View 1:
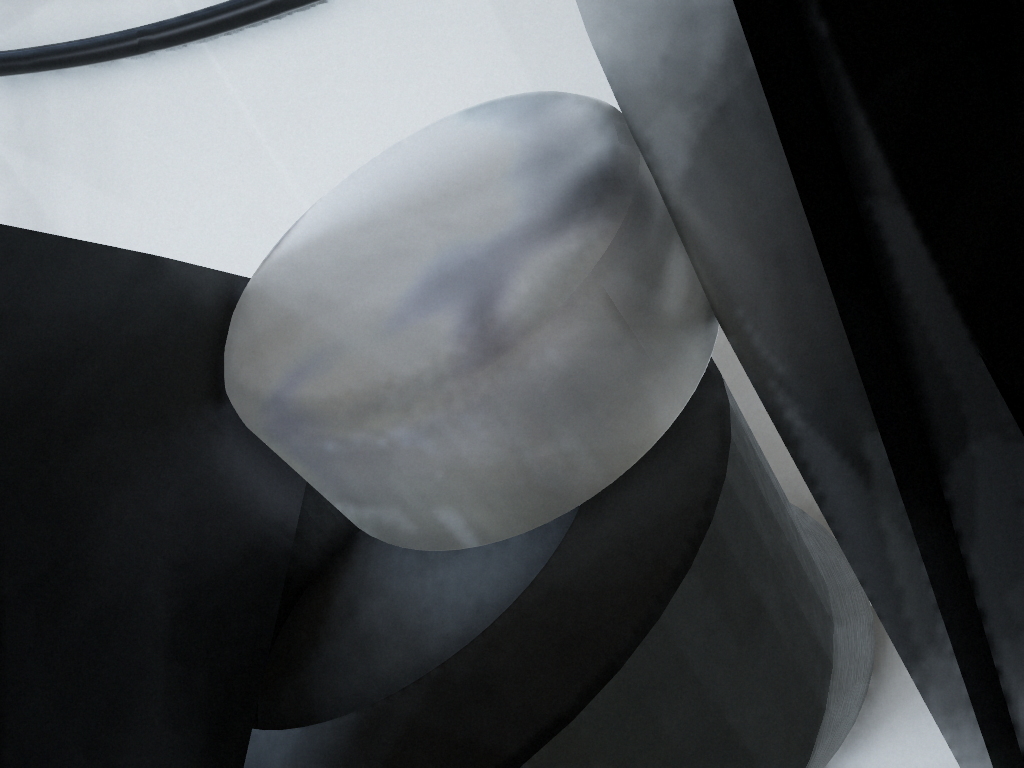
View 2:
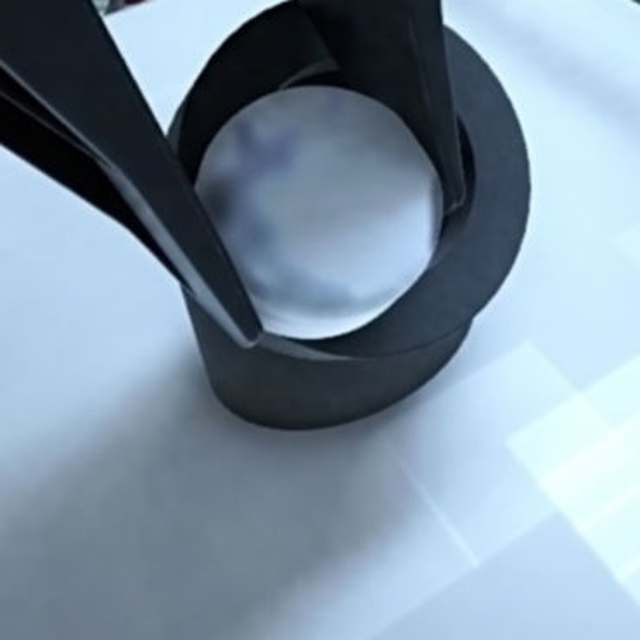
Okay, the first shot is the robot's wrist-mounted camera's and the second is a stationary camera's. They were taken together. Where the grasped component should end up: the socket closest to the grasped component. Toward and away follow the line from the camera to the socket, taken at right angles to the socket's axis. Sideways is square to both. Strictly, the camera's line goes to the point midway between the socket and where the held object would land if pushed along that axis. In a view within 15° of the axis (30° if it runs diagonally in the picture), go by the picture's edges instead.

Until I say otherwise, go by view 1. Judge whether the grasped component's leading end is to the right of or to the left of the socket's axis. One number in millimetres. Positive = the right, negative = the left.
19
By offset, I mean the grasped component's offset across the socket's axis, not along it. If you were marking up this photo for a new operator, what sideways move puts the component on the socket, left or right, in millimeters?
Left, 19 mm
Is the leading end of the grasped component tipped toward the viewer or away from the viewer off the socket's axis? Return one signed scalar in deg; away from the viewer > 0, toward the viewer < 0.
10
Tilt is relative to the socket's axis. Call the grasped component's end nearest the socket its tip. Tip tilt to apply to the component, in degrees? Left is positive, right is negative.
+4°
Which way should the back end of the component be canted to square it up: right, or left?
It should be canted right.
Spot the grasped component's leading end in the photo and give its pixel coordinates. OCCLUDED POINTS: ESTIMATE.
(512,368)
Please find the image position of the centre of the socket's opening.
(386,528)
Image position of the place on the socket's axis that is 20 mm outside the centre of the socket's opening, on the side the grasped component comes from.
(266,382)
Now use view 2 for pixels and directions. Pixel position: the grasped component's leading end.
(306,226)
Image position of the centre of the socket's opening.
(367,168)
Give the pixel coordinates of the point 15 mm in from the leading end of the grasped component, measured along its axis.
(322,200)
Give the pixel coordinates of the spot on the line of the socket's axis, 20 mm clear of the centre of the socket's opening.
(404,146)
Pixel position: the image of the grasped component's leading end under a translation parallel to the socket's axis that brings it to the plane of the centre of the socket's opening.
(294,232)
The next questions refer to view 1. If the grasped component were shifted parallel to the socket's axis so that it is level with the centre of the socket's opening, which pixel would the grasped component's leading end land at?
(554,432)
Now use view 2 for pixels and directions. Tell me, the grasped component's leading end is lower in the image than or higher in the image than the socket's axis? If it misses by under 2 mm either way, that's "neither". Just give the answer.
lower
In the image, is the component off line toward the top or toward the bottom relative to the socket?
Toward the bottom
